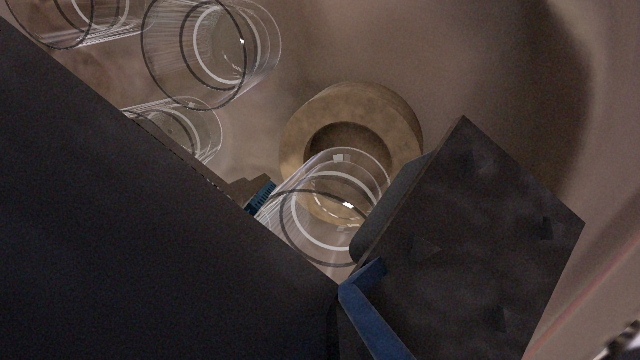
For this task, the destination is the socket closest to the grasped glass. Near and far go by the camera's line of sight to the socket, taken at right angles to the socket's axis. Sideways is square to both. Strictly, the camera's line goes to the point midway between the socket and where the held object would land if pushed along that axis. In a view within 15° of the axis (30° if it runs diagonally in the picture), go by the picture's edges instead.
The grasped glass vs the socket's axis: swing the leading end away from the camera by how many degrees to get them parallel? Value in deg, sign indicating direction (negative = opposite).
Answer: 0

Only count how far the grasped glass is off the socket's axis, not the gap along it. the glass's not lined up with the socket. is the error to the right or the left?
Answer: to the right

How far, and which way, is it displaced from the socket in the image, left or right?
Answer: 5 mm right

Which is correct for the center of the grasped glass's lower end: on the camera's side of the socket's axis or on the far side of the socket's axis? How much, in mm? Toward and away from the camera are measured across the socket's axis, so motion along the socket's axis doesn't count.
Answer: Far side, 2 mm

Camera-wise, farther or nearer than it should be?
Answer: Farther

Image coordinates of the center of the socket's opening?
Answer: (346, 165)

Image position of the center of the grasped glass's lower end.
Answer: (345, 188)

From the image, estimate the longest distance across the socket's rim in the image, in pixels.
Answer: 91 px

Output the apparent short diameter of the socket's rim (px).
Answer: 82 px

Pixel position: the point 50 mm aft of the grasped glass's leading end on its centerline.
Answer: (319, 241)

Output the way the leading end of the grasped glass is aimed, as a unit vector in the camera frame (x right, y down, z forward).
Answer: [0.27, -0.41, 0.87]

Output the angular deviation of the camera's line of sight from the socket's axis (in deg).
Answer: 25°

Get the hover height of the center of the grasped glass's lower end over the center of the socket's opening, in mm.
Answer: 20 mm

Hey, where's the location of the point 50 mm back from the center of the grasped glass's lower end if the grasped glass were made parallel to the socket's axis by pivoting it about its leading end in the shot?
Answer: (320, 241)

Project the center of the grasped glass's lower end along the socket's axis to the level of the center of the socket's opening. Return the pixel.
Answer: (352, 173)
